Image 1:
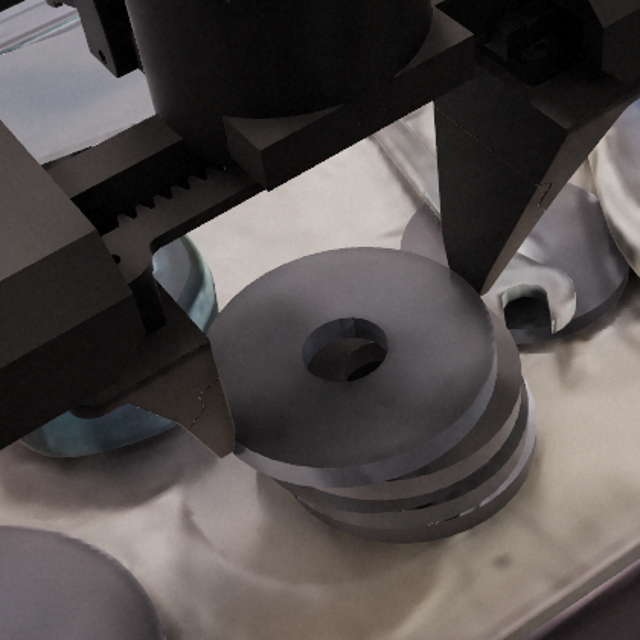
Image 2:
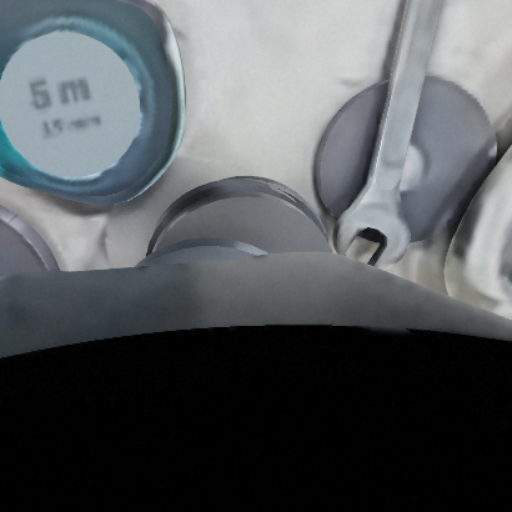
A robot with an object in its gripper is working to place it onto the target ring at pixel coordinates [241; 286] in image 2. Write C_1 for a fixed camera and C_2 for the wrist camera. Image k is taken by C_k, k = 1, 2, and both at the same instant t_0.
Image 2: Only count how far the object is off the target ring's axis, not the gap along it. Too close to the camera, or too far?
Too far.
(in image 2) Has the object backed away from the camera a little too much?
Yes
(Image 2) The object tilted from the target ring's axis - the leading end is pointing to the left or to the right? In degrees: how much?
3 deg right
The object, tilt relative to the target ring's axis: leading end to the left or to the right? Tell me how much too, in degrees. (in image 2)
3 deg right
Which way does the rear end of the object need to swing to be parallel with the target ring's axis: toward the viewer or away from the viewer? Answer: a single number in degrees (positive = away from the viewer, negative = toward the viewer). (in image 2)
+3
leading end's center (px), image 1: [349, 369]
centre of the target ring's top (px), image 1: [382, 371]
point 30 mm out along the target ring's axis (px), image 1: [375, 291]
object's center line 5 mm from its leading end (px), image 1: [346, 356]
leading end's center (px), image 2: [209, 334]
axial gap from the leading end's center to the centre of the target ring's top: 17.4 mm
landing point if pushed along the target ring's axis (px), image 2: [206, 307]
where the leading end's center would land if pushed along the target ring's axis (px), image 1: [353, 414]
